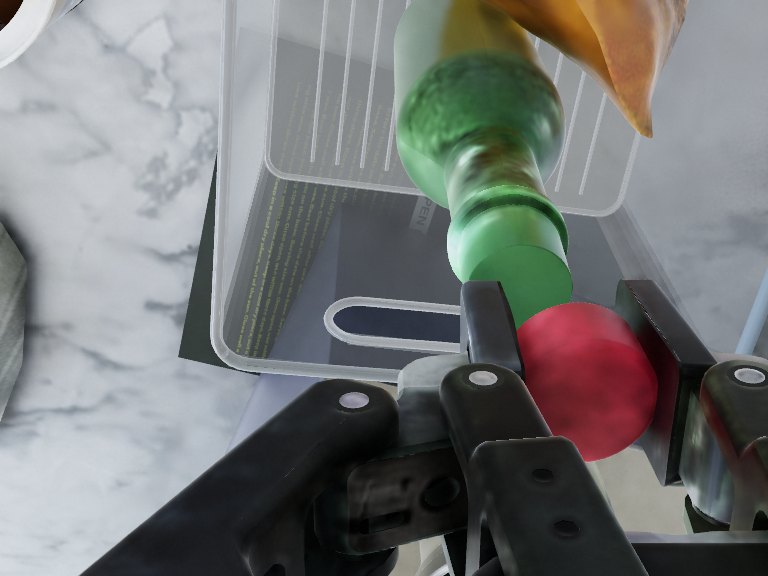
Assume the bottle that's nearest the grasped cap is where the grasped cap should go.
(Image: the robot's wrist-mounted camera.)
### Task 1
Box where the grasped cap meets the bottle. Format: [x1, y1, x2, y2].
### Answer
[410, 190, 740, 520]
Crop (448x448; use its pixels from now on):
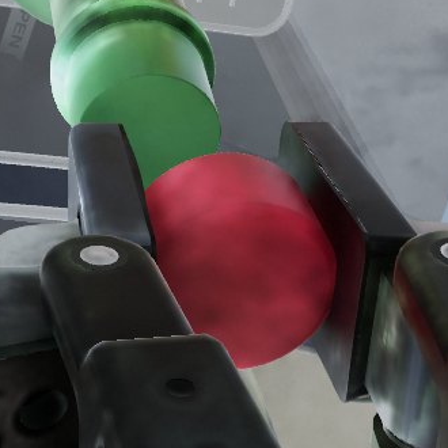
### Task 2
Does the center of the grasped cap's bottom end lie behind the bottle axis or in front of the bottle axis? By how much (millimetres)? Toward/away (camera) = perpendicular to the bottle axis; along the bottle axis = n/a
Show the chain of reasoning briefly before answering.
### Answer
Leading end at [217, 234], bottle at [148, 138]
Gap along the axis ≈ 23.1 mm
Pushed straight on, it lands at [189, 141]
Its miss has a component of 13.3 px away from the viewer
Scale that way ≈ 5.83 px/mm
Offset = 13.3 / 5.83 = 2.3 mm
Answer: 2.3 mm behind
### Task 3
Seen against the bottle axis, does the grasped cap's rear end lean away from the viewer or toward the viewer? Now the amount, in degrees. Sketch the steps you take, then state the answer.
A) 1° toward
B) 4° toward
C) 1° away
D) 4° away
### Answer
If it were straight, the grasped cap would be seen about 37° from end-on
It's seen about 33° from end-on
Its rear end leans 37 - 33 = 4° toward the viewer, so its leading end points away from the viewer
Answer: B
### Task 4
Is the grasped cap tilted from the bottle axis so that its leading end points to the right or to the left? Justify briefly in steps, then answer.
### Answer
Leading end at [217, 234]
10 mm back along its center line: [234, 276]
If it were straight, that would be at [231, 282]
The difference has a component of 4.1 px to the right
At about 8.35 px/mm, that's 4.1 / 8.35 = 0.5 mm
Its rear end leans asin(0.5 / 10) = 3° that way, so its leading end points to the left
Answer: Left
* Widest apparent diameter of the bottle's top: 147 px
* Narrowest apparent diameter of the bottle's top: 123 px
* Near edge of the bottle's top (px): [130, 76]
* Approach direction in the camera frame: [0.00, -0.51, 0.86]
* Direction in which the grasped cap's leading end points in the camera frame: [-0.02, -0.44, 0.90]
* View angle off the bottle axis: 32°
